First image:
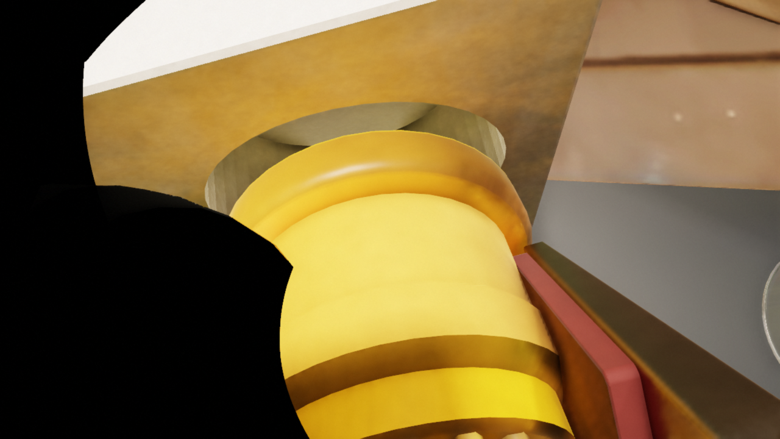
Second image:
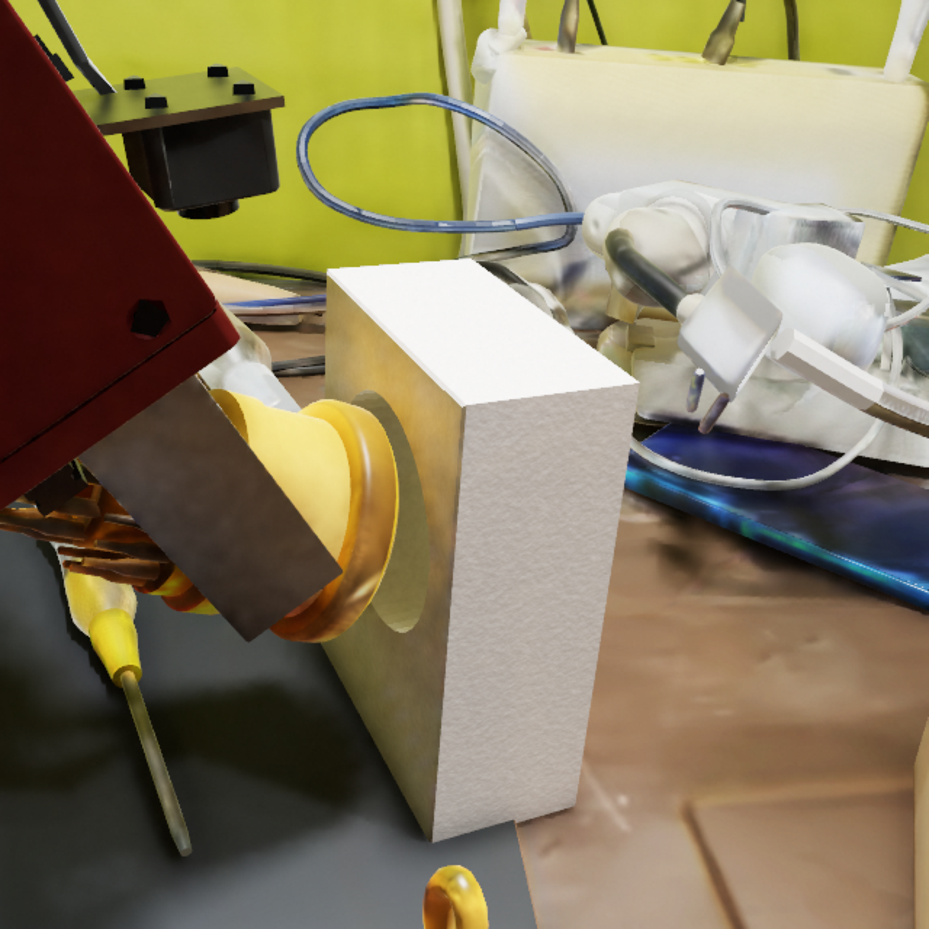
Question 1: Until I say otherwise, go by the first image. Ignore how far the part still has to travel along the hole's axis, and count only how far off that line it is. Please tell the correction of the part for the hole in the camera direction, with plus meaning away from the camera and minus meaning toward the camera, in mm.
-1 mm

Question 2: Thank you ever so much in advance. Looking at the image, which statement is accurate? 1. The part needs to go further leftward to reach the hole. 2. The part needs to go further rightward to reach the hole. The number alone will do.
1

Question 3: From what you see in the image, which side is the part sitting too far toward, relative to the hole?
The right

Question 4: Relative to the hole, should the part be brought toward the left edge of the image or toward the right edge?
It should be brought toward the left edge.

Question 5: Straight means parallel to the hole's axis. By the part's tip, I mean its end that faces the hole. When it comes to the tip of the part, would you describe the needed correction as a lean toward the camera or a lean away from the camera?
Toward

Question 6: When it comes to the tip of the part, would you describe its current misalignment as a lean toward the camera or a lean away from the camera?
Away

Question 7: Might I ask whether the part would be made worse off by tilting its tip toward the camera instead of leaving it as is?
No
